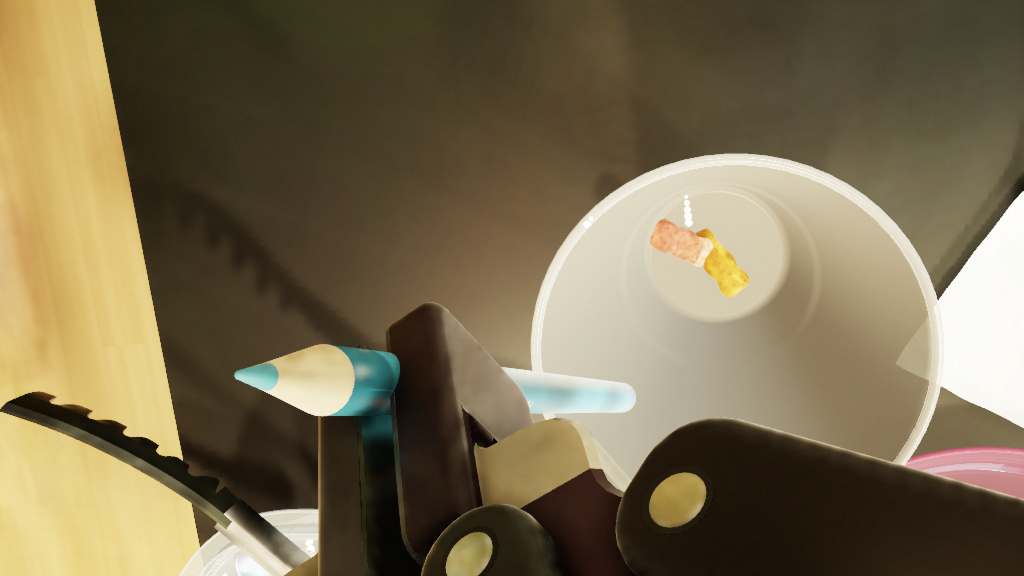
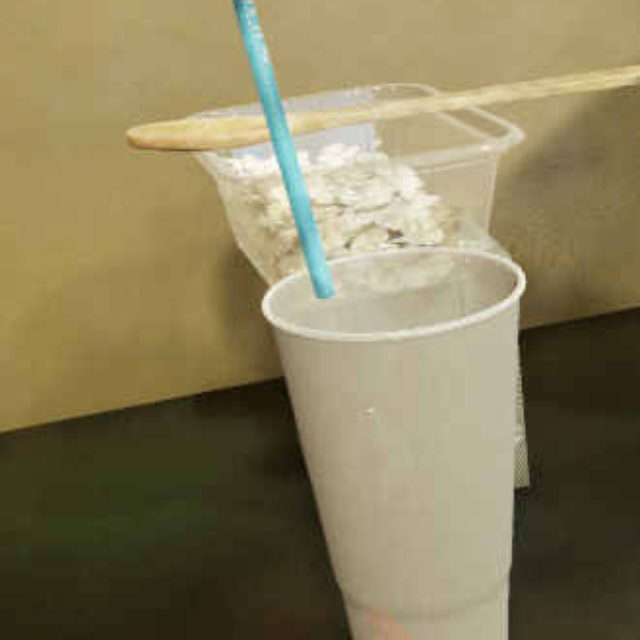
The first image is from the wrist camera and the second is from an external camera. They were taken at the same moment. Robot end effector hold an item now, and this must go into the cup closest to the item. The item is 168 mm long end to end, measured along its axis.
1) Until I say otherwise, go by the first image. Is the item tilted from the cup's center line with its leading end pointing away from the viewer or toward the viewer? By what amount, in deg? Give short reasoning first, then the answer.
Leading end at (622, 397)
50 mm back along its center line: (572, 394)
If it were straight, that would be at (604, 469)
The difference has a component of 67.4 px toward the viewer
At about 4.79 px/mm, that's 67.4 / 4.79 = 14.1 mm
Its back end leans asin(14.1 / 50) = 16° that way, so its leading end points away from the viewer
Final answer: Away, 16°
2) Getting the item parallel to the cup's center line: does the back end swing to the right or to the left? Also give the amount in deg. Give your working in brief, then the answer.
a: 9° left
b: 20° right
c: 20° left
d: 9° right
Leading end at (622, 397)
50 mm back along its center line: (572, 394)
If it were straight, that would be at (604, 469)
The difference has a component of 37.2 px to the left
At about 5.02 px/mm, that's 37.2 / 5.02 = 7.4 mm
Its back end leans asin(7.4 / 50) = 9° that way, so its leading end points to the right
Final answer: d
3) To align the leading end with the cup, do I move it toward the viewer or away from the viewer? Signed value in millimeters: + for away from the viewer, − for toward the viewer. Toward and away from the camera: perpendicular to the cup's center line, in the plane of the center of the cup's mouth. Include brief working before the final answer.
The first image: leading end at (622, 397), cup at (730, 356)
The second image: leading end at (326, 298), cup at (393, 287)
Let g be the gap along the axis, d the offset away from the first image's camera, and s the offset to the right in the first image
s ≈ -25.4 mm
In the first image it looks 6.7 mm out along the axis: 0.25 g + 0.95 d + 0.2 s = 6.7
In the second image it looks -1.5 mm out along the axis: 0.95 g - 0.32 d + 0.02 s = -1.5
Solving: g = 2.9 mm, d = 11.6 mm
Final answer: -11.6
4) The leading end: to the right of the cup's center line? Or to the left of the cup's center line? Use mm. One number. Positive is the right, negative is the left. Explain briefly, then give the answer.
Leading end at (622, 397), cup at (730, 356)
Gap along the axis ≈ 2.9 mm
Pushed straight in, it lands at (623, 394)
Its miss has a component of 104.1 px to the left
Scale that way ≈ 4.1 px/mm
Offset = 104.1 / 4.1 = 25.4 mm
Final answer: -25.4
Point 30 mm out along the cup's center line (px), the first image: (735, 391)
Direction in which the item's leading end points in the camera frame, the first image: [0.31, 0.12, 0.95]
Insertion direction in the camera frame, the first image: [0.18, -0.18, 0.97]
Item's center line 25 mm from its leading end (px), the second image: (307, 232)
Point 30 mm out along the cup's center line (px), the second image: (384, 210)
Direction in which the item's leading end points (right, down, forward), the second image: [0.27, 0.96, 0.02]
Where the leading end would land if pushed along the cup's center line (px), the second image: (327, 305)
